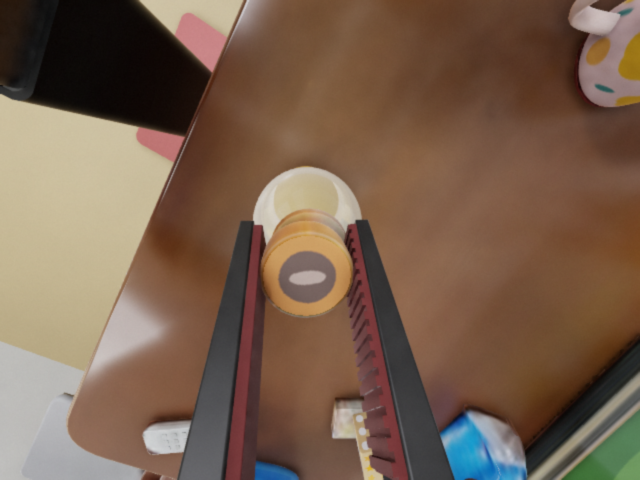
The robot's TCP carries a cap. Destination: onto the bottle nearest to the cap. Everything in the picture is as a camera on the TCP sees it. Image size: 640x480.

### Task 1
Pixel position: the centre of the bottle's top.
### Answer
(309,250)

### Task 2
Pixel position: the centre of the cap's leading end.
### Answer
(305,262)

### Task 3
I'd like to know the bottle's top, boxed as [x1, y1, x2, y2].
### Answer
[271, 213, 347, 285]

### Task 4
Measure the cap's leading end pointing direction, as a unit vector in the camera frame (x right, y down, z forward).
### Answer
[-0.09, -0.30, 0.95]

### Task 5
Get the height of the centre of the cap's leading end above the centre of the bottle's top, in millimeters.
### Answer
12.9

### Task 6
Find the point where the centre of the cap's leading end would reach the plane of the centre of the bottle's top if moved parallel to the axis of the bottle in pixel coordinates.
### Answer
(305,250)

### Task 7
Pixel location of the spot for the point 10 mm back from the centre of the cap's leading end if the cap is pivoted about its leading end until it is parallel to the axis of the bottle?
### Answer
(306,272)

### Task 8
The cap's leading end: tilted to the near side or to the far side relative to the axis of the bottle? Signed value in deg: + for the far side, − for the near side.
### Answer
-1

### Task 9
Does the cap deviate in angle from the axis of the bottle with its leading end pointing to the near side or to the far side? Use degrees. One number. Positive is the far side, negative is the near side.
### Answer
-1

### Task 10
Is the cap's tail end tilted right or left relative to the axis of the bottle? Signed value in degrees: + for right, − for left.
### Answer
2

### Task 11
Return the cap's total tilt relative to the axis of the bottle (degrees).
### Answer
2
